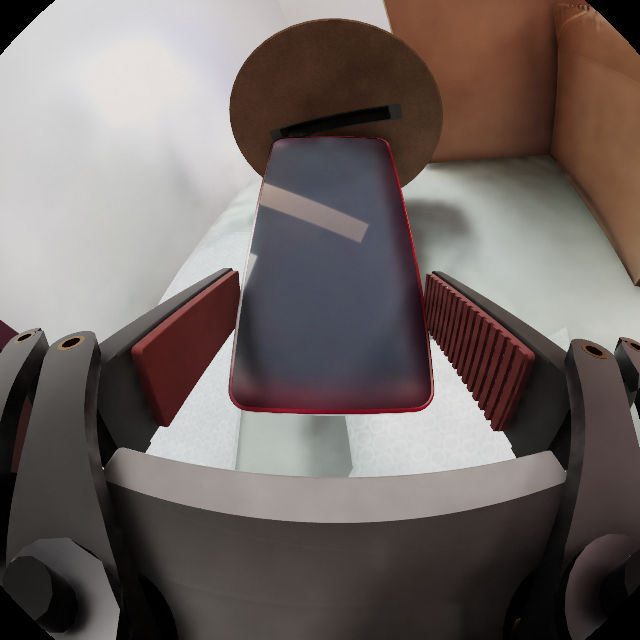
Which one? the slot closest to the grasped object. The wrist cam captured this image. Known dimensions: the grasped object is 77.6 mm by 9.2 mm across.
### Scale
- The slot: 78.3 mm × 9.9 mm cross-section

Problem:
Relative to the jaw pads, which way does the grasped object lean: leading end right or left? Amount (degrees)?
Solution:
1° left
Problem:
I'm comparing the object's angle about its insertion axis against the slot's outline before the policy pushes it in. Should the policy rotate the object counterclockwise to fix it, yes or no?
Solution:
Yes.
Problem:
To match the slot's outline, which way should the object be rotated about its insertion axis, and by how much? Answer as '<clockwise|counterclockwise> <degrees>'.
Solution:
counterclockwise 16
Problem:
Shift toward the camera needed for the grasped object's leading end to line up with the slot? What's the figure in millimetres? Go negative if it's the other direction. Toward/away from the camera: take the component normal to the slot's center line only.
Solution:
11.2
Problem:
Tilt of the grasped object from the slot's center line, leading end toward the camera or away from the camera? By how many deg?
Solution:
7° toward
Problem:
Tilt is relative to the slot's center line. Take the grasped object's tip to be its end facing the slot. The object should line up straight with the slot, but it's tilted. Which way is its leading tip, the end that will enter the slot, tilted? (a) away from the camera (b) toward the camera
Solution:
b
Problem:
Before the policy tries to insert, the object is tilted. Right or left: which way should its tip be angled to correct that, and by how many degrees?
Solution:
Right, 6 degrees
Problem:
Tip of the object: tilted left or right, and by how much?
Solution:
Left by 6°
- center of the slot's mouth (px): (334, 121)
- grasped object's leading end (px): (330, 140)
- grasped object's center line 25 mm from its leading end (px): (330, 160)
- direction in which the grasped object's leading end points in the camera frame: [0.02, -0.92, 0.39]
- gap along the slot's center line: 10.4 mm
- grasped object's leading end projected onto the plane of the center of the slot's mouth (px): (331, 135)
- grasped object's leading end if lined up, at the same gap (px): (333, 126)
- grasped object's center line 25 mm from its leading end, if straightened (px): (326, 155)
